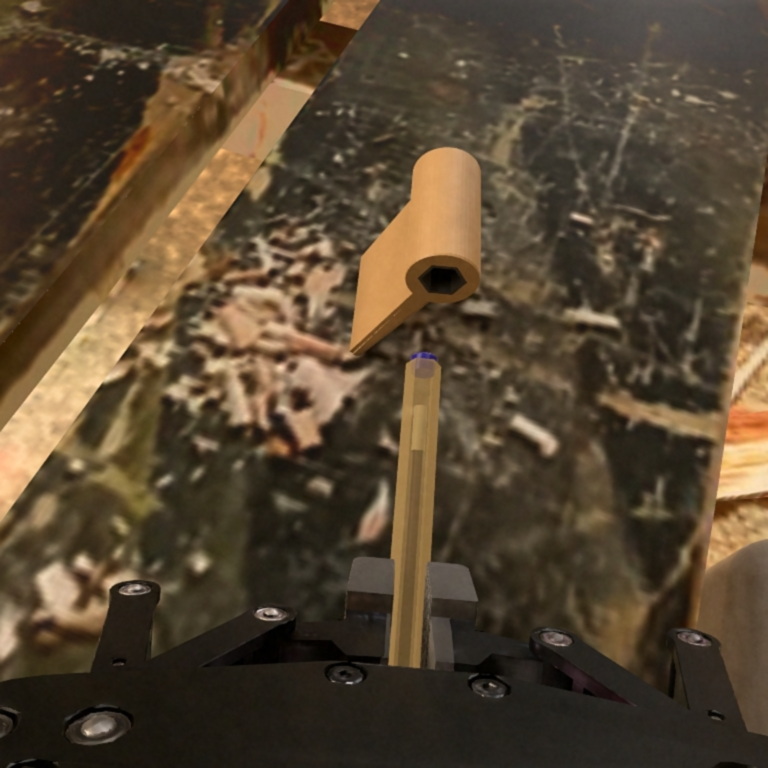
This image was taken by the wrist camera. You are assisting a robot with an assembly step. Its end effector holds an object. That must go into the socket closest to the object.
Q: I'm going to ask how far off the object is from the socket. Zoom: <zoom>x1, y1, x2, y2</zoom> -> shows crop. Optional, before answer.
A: <zoom>260, 220, 600, 560</zoom>
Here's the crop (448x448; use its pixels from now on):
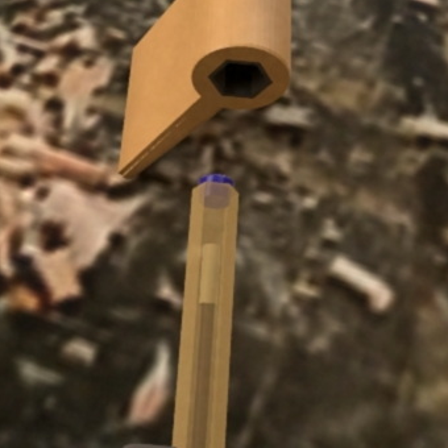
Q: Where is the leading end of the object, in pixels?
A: [216, 180]
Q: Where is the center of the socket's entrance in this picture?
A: [240, 79]
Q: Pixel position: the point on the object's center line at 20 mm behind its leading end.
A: [208, 293]
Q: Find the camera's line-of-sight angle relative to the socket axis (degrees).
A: 50
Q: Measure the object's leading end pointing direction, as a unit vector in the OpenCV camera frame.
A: [0.09, -0.91, 0.41]
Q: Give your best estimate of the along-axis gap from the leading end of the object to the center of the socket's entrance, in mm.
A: 18
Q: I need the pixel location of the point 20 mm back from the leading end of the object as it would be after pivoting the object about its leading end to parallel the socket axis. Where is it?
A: [210, 287]
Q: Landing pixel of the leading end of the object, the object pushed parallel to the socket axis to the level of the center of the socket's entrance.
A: [221, 94]
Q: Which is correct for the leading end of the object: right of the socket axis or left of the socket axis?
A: Left
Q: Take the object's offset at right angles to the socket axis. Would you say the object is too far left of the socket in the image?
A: Yes
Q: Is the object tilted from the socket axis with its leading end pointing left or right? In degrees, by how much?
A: 1 degree right
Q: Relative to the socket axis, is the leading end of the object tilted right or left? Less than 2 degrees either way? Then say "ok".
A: ok
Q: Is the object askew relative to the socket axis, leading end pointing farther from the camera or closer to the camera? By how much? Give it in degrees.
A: 7 degrees closer
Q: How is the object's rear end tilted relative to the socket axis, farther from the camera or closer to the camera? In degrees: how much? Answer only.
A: 7 degrees farther
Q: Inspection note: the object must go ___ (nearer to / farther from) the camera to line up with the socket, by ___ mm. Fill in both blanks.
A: Nearer to, 4 mm
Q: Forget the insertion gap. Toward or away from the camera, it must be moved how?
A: Toward the camera
